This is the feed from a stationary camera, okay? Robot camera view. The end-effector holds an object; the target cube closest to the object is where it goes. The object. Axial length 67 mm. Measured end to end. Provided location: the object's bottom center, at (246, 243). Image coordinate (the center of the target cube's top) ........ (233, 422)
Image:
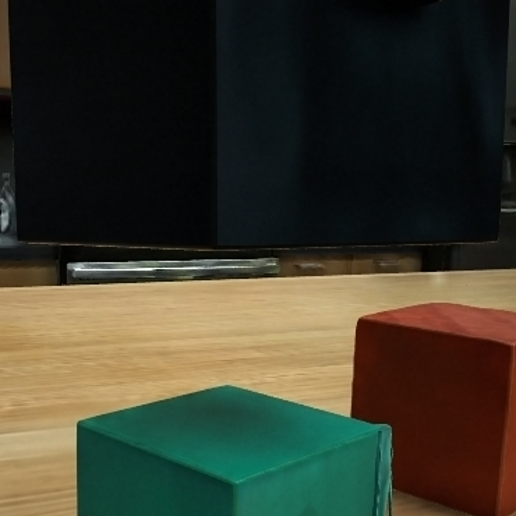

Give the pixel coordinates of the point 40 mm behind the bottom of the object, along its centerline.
(247, 26)
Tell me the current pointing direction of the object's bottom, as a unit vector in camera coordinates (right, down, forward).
[0.01, 0.99, 0.14]
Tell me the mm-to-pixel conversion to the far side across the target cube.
1.5
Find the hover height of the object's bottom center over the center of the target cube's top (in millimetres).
35 mm
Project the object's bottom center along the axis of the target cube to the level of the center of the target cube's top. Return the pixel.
(241, 420)
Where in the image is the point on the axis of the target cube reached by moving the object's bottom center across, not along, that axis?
(238, 243)
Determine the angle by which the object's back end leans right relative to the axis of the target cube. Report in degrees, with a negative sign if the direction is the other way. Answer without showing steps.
-1.6
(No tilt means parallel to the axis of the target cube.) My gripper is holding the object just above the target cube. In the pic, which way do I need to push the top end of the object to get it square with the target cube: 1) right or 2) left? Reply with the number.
1
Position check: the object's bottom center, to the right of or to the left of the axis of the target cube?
Right
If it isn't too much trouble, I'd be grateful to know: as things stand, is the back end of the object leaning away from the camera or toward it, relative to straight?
Away
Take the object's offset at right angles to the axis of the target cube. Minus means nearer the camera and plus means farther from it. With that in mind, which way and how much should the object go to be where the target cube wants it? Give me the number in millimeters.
-2 mm
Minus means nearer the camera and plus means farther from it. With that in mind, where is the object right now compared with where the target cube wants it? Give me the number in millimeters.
+2 mm
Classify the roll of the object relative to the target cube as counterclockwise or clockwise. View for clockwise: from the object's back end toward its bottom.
Clockwise
